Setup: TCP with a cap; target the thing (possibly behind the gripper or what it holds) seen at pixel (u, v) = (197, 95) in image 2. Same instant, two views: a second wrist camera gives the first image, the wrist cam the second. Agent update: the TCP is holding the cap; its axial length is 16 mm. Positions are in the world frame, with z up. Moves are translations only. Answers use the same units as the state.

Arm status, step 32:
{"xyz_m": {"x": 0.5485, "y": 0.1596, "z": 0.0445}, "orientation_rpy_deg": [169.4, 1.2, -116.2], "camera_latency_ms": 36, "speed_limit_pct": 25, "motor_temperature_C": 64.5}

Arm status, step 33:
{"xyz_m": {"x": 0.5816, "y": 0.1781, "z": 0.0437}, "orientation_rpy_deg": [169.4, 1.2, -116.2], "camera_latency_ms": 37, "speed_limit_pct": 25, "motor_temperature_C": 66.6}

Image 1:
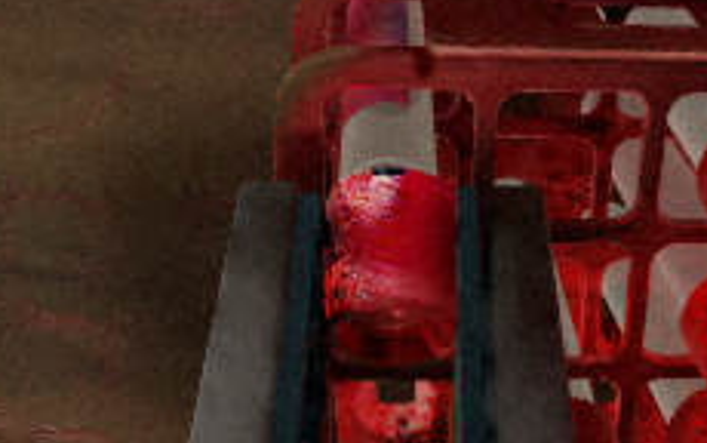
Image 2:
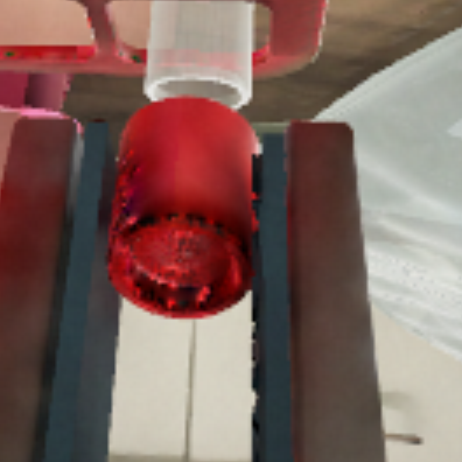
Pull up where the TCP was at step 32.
{"x": 0.5485, "y": 0.1596, "z": 0.0445}

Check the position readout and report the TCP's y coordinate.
0.1781

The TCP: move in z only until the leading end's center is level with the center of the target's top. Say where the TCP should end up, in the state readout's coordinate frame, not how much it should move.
{"x": 0.5816, "y": 0.1781, "z": 0.0388}

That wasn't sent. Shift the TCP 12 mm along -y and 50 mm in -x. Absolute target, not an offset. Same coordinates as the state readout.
{"x": 0.5316, "y": 0.1661, "z": 0.0437}
